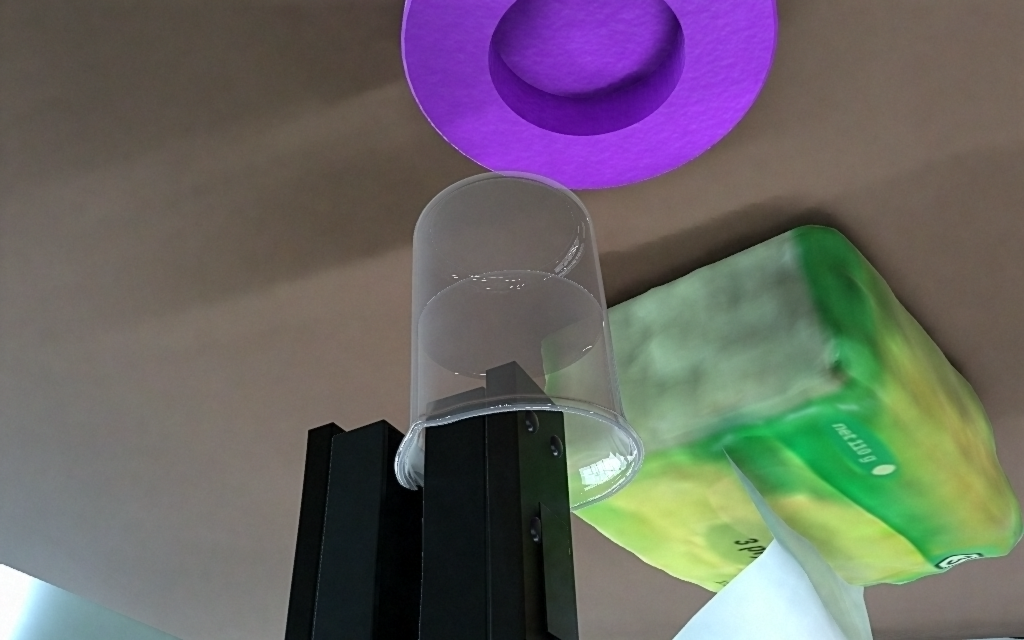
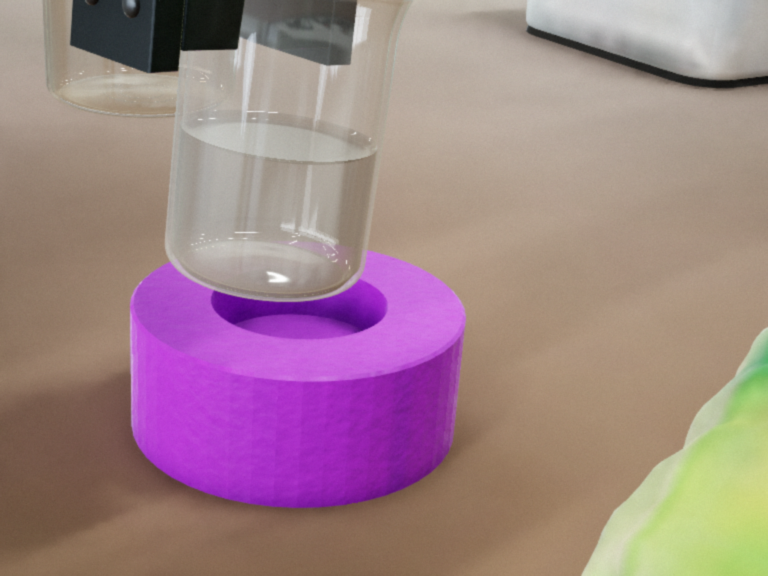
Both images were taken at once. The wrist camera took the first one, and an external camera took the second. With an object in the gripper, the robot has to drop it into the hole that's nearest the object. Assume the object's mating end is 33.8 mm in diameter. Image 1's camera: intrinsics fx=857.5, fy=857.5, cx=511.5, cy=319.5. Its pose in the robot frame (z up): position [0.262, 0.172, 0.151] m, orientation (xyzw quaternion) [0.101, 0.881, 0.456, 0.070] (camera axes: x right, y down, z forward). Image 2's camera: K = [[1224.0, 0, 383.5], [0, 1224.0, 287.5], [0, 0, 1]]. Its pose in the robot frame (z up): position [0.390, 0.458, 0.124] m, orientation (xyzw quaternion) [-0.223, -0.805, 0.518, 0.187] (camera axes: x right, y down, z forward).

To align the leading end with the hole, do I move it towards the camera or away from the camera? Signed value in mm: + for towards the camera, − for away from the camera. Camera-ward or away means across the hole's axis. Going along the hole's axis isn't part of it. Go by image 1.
24.5
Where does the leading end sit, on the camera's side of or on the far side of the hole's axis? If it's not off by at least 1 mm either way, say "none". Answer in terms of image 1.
Far side
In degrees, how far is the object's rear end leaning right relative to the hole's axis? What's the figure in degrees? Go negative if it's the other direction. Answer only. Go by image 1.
5.1
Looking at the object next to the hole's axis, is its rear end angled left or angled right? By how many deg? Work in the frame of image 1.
Right, 5.1 deg
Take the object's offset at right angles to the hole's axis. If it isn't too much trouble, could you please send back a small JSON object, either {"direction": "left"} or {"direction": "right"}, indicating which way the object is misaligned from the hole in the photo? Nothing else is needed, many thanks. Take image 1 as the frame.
{"direction": "left"}
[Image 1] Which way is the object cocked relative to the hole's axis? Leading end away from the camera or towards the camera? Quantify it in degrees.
Away, 1.7 deg
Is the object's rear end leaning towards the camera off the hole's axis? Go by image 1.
Yes
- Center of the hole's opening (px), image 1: (586, 62)
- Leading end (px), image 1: (503, 228)
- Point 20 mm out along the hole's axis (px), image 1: (588, 141)
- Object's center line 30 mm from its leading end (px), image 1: (512, 359)
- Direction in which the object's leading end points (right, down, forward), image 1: [-0.06, -0.80, 0.60]
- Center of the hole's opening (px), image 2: (300, 300)
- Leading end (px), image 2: (263, 271)
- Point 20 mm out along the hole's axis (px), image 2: (304, 204)
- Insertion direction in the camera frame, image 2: [-0.07, 0.92, 0.39]
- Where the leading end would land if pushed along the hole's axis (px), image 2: (260, 363)
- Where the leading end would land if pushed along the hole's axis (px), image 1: (506, 162)
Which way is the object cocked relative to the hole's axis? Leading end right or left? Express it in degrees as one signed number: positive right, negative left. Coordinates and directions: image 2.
-4.4
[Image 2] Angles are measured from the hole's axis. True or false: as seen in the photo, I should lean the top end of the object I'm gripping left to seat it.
True
